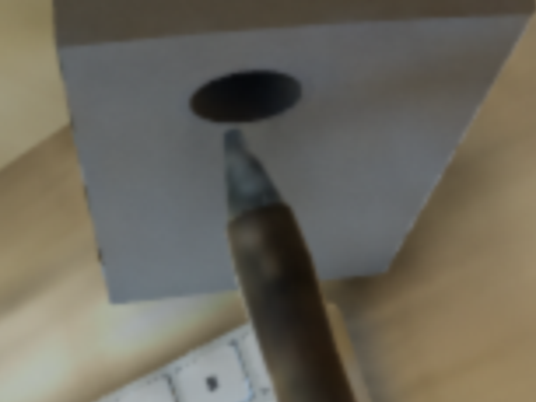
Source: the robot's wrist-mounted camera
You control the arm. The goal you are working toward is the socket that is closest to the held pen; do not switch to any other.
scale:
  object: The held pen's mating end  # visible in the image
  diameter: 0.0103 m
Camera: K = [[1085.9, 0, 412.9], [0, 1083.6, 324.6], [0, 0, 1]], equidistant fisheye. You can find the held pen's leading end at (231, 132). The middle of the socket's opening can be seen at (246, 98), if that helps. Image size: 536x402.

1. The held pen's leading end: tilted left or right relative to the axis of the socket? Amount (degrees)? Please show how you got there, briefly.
Leading end at (231, 132)
30 mm back along its center line: (297, 336)
If it were straight, that would be at (261, 344)
The difference has a component of 37.0 px right
At about 7.8 px/mm, that's 37.0 / 7.8 = 4.7 mm
Its tail end leans asin(4.7 / 30) = 9° that way, so its leading end points left
Answer: 9 degrees left

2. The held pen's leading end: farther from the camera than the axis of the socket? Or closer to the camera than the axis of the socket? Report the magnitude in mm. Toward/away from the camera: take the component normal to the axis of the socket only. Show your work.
Leading end at (231, 132), socket at (246, 98)
Gap along the axis ≈ 2.1 mm
Pushed straight in, it lands at (229, 118)
Its miss has a component of 17.5 px farther from the camera
Scale that way ≈ 3.23 px/mm
Offset = 17.5 / 3.23 = 5.4 mm
Answer: 5.4 mm farther
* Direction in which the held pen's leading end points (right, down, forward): [-0.33, -0.93, 0.19]
